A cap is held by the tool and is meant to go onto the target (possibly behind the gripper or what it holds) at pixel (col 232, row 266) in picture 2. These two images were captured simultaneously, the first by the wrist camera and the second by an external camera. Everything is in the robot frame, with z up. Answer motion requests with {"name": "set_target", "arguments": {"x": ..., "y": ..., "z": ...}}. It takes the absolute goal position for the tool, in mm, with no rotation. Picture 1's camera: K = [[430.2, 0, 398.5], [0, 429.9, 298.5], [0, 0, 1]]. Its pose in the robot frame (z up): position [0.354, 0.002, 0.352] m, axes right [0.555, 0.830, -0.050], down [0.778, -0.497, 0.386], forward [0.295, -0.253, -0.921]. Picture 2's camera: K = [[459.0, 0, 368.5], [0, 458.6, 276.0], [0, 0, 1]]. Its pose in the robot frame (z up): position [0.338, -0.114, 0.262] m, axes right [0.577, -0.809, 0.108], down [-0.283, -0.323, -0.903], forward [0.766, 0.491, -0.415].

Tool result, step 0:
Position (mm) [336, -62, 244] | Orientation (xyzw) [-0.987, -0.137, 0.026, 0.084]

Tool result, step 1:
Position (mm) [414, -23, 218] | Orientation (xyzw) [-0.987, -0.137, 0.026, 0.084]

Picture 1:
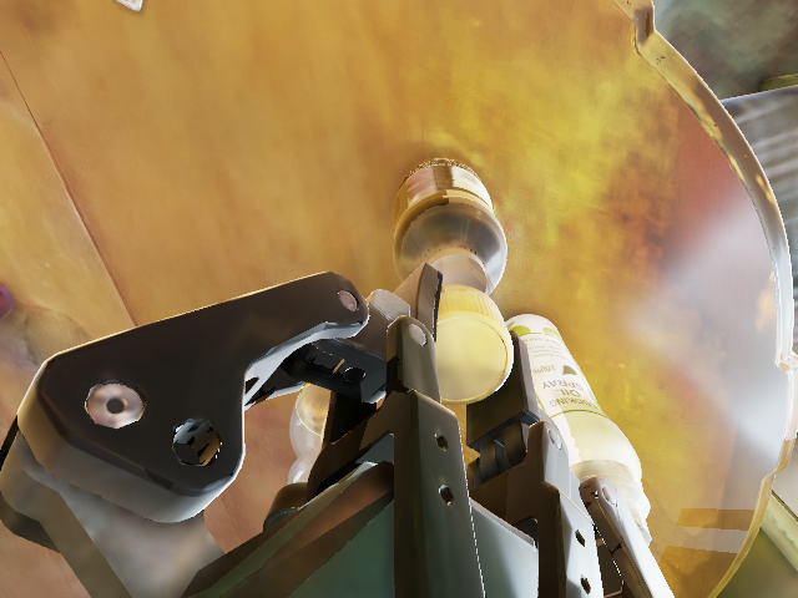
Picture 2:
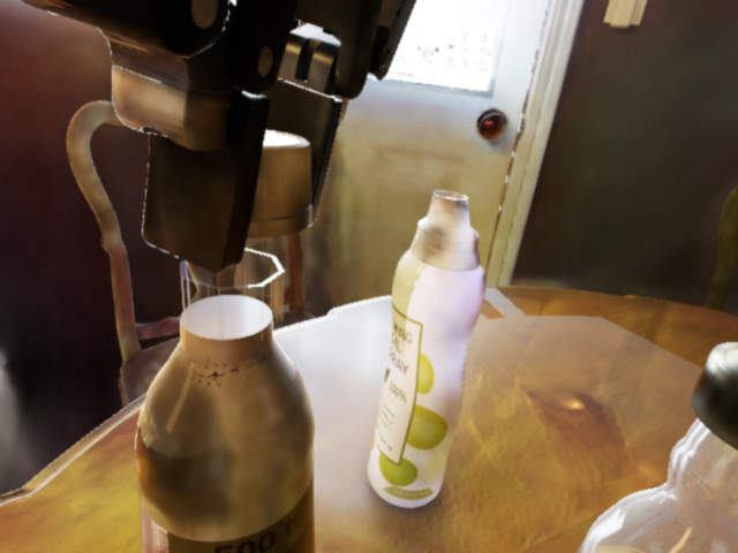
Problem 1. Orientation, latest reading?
[-0.987, -0.137, 0.026, 0.084]

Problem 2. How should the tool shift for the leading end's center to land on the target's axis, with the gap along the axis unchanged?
{"name": "set_target", "arguments": {"x": 413, "y": -19, "z": 218}}

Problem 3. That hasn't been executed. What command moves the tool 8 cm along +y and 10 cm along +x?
{"name": "set_target", "arguments": {"x": 514, "y": 57, "z": 218}}
